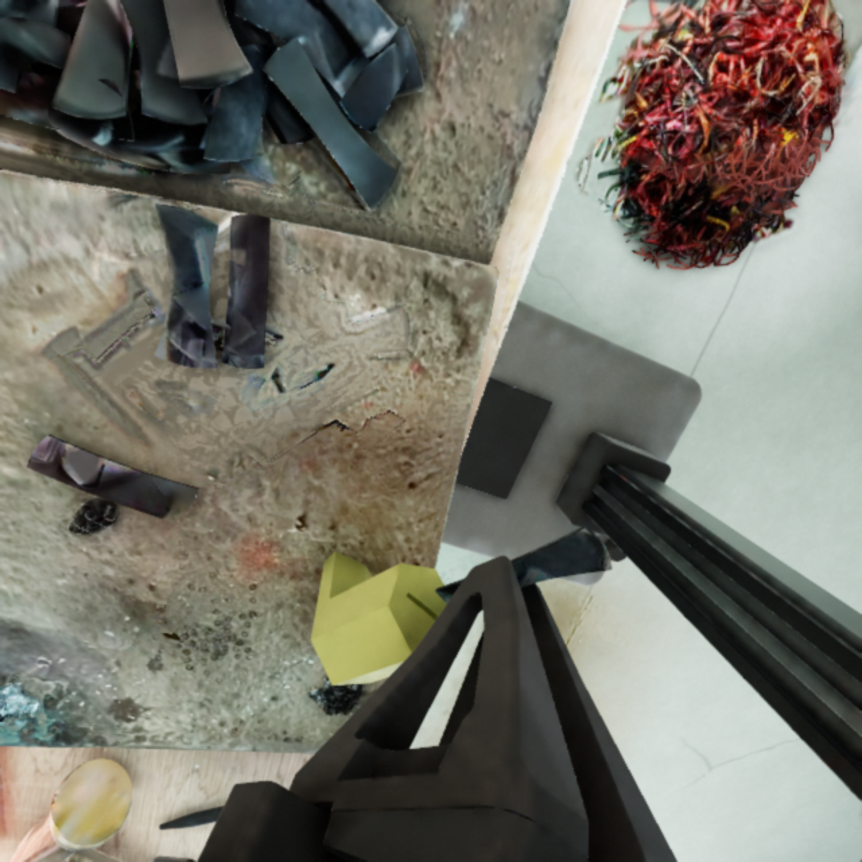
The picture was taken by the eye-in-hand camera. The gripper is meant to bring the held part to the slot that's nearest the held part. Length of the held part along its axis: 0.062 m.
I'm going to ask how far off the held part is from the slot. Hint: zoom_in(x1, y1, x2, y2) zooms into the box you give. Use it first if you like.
zoom_in(340, 450, 620, 730)
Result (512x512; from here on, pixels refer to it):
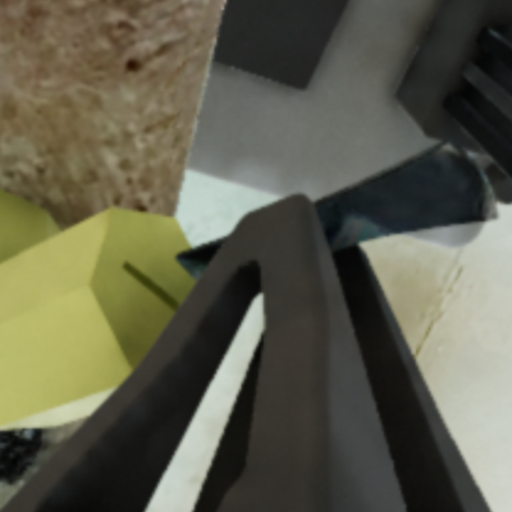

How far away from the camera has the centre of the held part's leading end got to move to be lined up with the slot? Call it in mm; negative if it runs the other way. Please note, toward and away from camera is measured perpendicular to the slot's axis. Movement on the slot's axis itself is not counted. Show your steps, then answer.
Leading end at (202, 283), slot at (157, 290)
Gap along the axis ≈ 5.2 mm
Pushed straight in, it lands at (183, 291)
Its miss has a component of 24.0 px away from the camera
Scale that way ≈ 3.33 px/mm
Offset = 24.0 / 3.33 = 7.2 mm
Answer: -7.2

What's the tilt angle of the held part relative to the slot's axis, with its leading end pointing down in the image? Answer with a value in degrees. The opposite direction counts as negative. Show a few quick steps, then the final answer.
Leading end at (202, 283)
50 mm back along its center line: (420, 198)
If it were straight, that would be at (420, 195)
The difference has a component of 2.7 px down in the image
At about 6.42 px/mm, that's 2.7 / 6.42 = 0.4 mm
Its rear end leans asin(0.4 / 50) = 0° that way
Answer: 0

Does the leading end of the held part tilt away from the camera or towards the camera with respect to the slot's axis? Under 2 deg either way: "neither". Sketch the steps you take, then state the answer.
If it were straight, the held part would be seen about 51° from end-on
It's seen about 51° from end-on
Its rear end leans 51 - 51 = 0°
Answer: neither
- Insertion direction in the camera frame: [-0.71, 0.49, 0.51]
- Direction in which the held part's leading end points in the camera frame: [-0.70, 0.48, 0.52]
